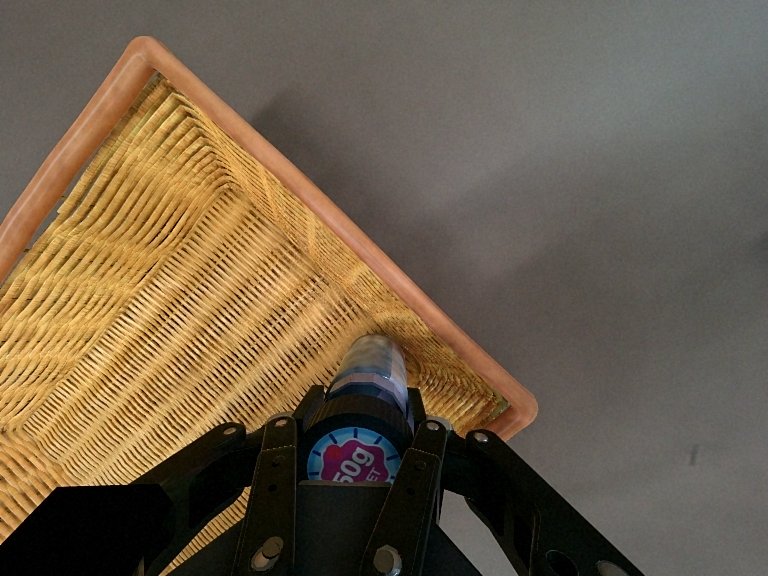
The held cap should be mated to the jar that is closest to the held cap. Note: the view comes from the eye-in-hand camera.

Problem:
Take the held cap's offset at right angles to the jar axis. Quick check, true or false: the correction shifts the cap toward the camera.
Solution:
True

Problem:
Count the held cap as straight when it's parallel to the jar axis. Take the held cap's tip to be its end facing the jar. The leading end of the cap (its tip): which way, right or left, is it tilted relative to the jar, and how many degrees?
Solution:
Left, 2°

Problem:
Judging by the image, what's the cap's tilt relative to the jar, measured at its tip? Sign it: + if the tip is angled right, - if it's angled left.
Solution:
-2°

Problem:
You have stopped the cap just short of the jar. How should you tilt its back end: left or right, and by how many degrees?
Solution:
Left, 2°
